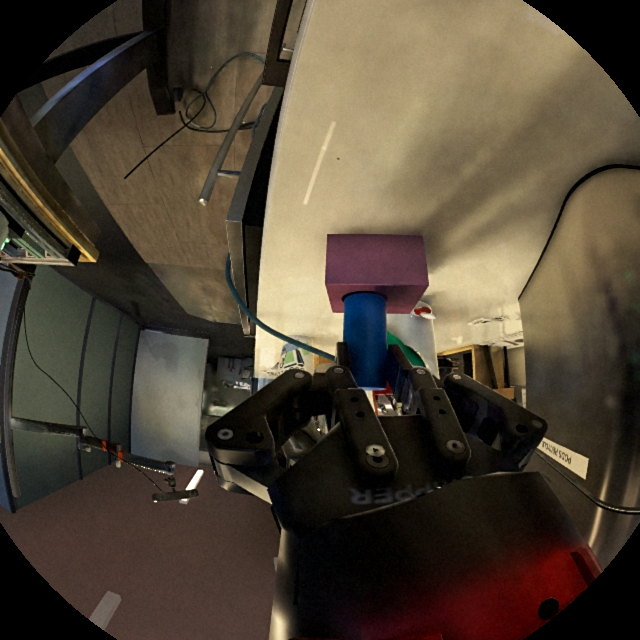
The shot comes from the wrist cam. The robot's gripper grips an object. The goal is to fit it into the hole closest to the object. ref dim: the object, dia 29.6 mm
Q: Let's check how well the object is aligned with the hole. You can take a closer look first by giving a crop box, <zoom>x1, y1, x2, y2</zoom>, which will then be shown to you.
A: <zoom>270, 260, 430, 420</zoom>
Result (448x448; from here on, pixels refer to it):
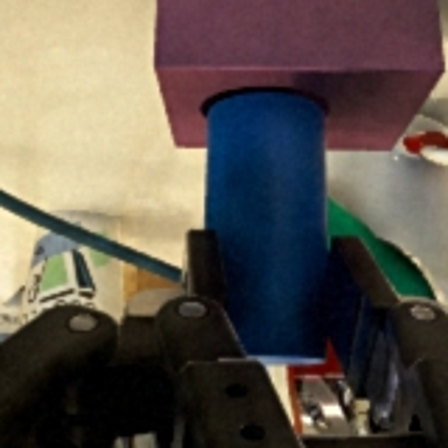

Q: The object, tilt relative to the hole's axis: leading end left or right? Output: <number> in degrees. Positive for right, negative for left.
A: -0.1

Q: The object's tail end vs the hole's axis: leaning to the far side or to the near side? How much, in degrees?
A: 3.6° to the near side

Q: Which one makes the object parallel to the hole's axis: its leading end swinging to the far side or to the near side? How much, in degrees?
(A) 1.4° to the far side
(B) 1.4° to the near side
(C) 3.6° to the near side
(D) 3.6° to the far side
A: C

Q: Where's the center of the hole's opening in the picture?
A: [265, 110]

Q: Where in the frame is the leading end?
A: [266, 115]

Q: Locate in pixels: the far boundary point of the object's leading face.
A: [266, 137]

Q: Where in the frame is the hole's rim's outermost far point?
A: [265, 131]

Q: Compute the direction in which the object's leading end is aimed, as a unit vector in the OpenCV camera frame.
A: [0.06, -0.94, 0.32]

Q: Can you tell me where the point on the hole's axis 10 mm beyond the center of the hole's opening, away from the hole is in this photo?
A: [265, 148]

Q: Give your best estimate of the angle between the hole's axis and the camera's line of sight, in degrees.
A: 70.0

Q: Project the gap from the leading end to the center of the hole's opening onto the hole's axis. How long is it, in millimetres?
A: 2.1 mm

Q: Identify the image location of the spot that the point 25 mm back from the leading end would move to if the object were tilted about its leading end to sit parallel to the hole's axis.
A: [265, 213]

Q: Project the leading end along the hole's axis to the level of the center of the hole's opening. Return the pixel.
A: [266, 107]

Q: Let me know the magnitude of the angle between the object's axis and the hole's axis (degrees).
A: 3.6
